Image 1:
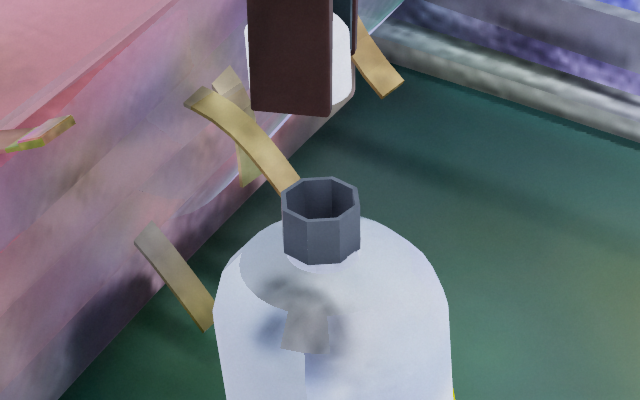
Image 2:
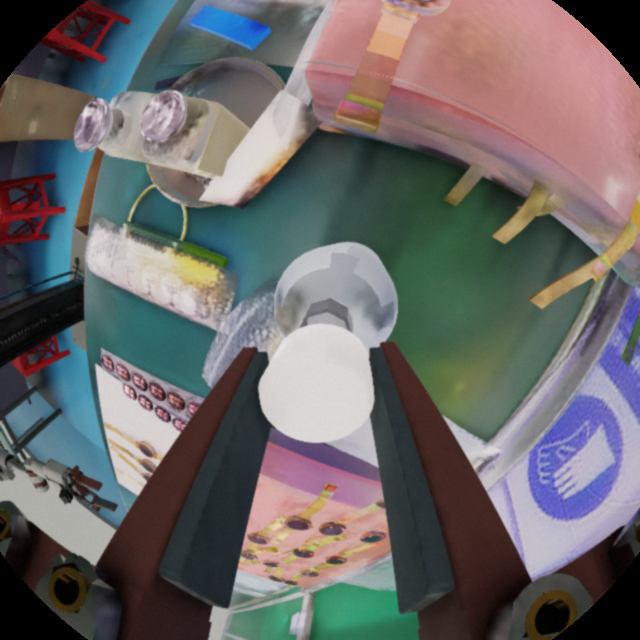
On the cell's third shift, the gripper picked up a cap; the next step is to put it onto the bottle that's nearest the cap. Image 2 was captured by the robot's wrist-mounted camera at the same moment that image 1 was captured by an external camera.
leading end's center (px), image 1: (300, 85)
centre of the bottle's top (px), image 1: (319, 198)
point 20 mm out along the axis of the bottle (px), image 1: (318, 139)
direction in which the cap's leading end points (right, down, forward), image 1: [-0.01, 0.85, 0.52]
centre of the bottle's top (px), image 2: (325, 335)
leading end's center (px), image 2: (321, 367)
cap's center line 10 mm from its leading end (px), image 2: (320, 388)
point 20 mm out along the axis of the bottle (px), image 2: (320, 358)
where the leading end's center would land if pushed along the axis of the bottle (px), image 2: (330, 323)
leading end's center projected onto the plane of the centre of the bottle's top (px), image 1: (303, 192)
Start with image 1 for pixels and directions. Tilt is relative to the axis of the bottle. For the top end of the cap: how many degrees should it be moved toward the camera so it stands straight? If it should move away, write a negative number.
+3°
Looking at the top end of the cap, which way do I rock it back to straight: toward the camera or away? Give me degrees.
Toward the camera, 3°
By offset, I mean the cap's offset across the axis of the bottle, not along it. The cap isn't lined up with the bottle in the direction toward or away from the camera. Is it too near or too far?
Too far
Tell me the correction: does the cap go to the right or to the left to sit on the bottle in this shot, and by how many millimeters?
To the right, 4.6 millimeters
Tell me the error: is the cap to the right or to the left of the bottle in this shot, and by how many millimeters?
To the left, 4.6 millimeters
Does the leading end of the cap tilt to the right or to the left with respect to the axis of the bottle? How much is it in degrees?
2° left
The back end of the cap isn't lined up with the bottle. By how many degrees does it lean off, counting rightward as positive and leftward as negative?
+2°
